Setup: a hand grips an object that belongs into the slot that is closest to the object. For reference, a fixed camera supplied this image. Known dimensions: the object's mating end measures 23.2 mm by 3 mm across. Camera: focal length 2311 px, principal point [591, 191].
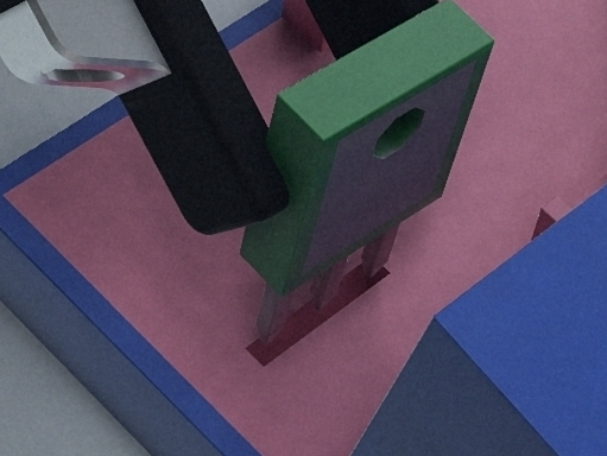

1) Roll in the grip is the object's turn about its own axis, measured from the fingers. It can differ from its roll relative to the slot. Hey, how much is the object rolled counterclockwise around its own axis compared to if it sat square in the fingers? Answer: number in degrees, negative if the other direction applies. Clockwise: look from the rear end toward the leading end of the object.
1
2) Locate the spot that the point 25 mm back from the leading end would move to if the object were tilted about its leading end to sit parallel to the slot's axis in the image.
[336, 208]
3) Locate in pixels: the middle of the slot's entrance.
[318, 310]
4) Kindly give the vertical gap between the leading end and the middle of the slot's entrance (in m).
0.0014 m
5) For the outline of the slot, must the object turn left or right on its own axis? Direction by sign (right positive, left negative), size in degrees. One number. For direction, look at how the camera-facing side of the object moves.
2
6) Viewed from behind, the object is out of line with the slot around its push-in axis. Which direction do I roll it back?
Counterclockwise
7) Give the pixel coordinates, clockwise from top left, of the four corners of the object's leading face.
[256, 338], [369, 266], [378, 275], [265, 348]
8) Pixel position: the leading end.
[318, 306]
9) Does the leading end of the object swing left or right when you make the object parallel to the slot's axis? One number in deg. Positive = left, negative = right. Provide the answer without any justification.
-3
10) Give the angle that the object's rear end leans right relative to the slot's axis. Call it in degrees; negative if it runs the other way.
3
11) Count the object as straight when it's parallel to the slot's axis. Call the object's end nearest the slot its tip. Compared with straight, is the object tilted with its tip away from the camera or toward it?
It's tilted with its tip toward the camera.
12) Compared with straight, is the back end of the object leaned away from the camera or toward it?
Away from the camera
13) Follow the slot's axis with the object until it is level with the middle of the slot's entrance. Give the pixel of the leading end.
[317, 311]
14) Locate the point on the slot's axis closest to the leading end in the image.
[319, 305]
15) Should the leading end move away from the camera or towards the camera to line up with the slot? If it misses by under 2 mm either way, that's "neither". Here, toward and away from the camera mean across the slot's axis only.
neither
